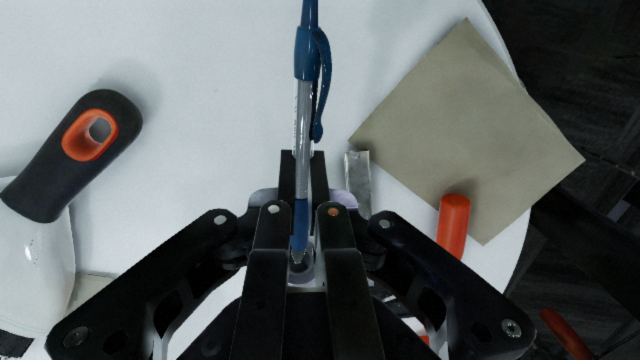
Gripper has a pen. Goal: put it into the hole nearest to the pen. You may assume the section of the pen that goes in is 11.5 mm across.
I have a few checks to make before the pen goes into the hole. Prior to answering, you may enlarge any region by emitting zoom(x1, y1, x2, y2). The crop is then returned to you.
zoom(240, 220, 340, 320)
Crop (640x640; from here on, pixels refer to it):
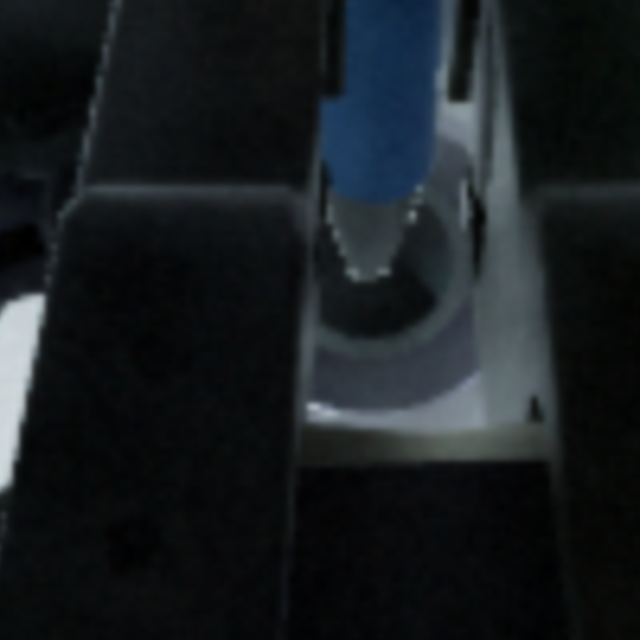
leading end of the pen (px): (367, 264)
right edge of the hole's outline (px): (453, 261)
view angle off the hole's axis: 25°
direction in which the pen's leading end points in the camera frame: [-0.08, 0.79, 0.60]
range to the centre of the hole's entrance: 22.1 cm
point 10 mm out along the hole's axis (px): (372, 215)
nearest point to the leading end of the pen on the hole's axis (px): (373, 189)

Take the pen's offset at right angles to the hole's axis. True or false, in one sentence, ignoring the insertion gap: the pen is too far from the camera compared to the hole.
False, it is not too far from the camera.

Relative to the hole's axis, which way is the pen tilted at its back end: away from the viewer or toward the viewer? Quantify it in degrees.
away, 14°

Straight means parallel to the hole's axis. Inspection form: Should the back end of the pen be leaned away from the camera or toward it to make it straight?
The back end should be leaned 14° toward the camera.
